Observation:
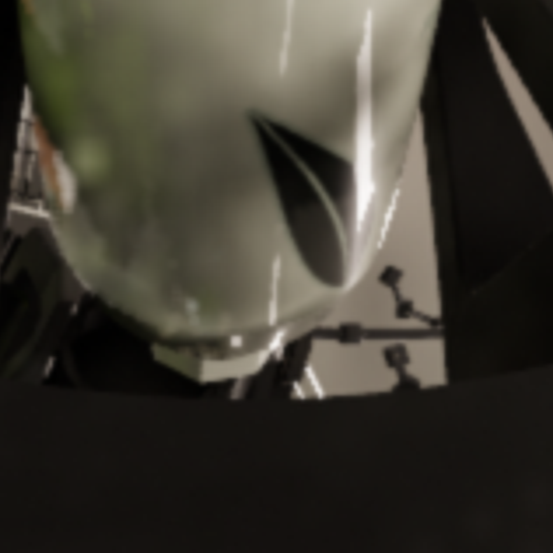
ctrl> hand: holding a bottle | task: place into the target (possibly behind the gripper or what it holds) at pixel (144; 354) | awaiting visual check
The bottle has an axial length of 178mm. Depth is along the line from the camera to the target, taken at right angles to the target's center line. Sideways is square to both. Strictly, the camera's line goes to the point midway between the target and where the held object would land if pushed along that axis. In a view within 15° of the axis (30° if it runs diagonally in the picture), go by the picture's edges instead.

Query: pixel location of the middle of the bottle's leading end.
[213, 329]
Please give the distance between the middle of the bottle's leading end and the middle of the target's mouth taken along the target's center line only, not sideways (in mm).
6 mm
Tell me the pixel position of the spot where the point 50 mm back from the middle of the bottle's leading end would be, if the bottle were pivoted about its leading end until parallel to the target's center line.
[290, 195]
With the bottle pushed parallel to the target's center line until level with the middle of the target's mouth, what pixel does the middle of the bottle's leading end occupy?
[206, 339]
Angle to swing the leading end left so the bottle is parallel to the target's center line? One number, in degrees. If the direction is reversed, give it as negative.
12
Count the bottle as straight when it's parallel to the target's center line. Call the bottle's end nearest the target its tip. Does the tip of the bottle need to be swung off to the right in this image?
No.
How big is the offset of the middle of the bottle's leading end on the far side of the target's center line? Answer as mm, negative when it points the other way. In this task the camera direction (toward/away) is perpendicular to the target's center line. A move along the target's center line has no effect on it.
10
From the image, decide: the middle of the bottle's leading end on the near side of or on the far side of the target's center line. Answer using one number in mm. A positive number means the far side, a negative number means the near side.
10
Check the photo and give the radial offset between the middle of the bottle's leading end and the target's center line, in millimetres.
13 mm
